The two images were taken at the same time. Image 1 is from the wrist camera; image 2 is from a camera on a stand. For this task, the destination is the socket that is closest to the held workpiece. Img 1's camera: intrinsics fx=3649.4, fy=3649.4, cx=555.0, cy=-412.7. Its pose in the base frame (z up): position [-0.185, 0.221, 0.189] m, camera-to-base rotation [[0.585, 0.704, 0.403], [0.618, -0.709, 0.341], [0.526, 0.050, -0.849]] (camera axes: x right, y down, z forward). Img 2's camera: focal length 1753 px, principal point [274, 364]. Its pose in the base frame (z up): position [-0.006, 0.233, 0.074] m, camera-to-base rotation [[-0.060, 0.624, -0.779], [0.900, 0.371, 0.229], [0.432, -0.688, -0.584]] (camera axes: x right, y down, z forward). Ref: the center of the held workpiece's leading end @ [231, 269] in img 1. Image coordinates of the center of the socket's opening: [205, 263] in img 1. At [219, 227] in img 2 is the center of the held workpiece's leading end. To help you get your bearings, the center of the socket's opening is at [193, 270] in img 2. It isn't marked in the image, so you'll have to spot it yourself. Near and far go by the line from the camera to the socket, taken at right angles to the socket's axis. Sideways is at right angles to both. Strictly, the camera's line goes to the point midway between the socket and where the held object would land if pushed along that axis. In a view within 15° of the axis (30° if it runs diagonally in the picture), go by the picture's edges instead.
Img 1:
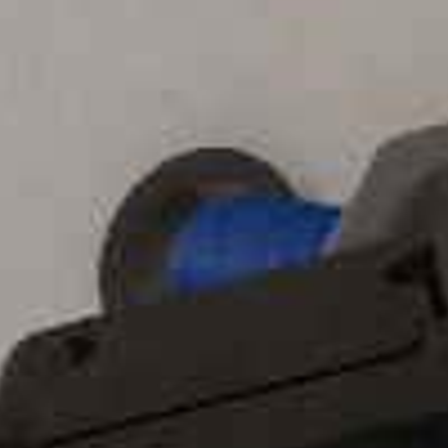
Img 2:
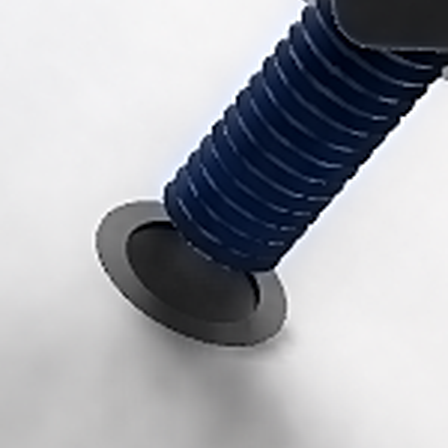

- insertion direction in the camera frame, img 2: [-0.43, 0.69, 0.58]
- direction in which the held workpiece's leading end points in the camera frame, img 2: [-0.56, 0.62, 0.54]
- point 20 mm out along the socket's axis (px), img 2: [344, 2]

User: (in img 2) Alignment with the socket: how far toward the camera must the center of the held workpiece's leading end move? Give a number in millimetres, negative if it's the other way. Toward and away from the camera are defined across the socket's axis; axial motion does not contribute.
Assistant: 0.4
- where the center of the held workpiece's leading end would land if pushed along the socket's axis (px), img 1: [203, 256]

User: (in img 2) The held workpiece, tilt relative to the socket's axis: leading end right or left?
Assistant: left

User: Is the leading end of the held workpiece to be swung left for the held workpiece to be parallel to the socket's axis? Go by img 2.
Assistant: no
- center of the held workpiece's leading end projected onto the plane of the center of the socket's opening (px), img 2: [196, 268]
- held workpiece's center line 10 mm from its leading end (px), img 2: [317, 109]
